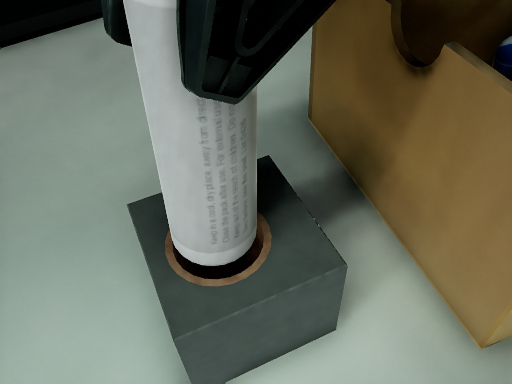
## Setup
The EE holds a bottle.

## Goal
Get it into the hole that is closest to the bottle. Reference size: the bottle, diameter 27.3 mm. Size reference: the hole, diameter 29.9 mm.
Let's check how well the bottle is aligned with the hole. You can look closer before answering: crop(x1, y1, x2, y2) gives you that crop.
crop(40, 30, 330, 320)
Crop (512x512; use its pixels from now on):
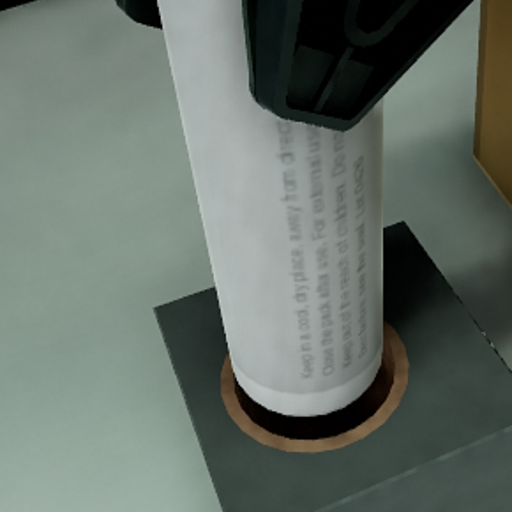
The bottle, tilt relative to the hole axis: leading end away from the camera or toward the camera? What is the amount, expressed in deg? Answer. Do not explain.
2 deg toward
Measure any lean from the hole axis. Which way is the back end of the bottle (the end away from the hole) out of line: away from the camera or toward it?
Away from the camera
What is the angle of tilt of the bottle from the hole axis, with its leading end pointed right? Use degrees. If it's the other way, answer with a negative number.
-3
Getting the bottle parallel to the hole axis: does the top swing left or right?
Left
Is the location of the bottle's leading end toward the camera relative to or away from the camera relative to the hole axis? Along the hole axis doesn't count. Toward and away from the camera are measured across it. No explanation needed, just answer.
Away
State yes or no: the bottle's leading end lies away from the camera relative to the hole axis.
Yes
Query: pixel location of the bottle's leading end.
(308, 361)
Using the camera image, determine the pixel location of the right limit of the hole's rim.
(393, 354)
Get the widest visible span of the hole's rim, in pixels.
163
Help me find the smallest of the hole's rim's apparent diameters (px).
129
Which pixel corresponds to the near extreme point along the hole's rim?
(327, 438)
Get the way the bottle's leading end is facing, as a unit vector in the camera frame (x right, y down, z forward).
[0.00, 0.71, 0.71]
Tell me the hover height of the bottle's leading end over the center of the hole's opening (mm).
1.2
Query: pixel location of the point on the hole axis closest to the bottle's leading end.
(313, 366)
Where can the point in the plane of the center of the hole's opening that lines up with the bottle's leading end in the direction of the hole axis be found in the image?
(309, 365)
